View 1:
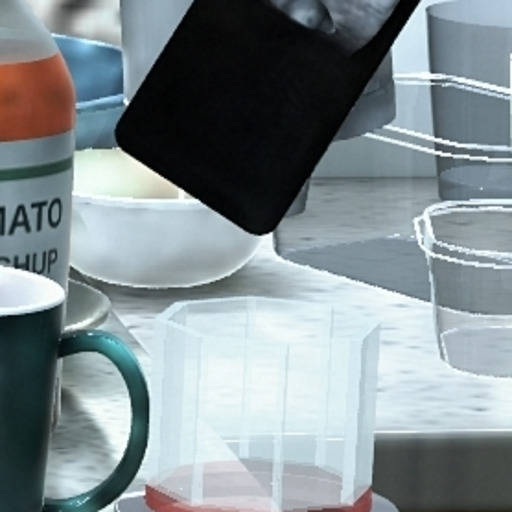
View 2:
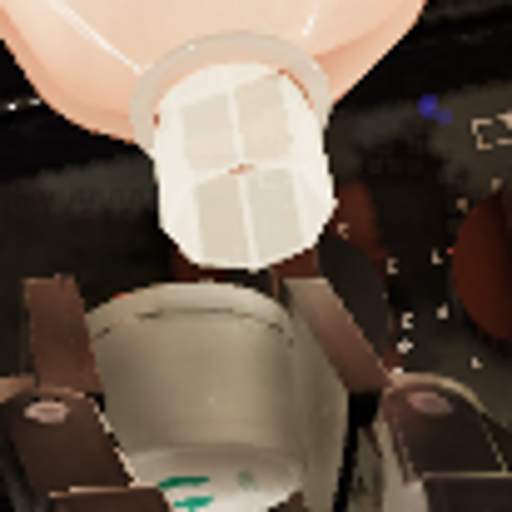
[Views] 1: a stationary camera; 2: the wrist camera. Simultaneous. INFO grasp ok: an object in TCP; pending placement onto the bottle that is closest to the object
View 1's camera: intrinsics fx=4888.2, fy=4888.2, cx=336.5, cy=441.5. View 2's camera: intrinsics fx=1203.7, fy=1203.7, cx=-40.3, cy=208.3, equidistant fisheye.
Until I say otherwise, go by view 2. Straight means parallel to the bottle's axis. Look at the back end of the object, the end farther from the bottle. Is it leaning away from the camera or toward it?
Away
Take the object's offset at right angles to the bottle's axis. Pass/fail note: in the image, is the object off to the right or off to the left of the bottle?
Off to the left
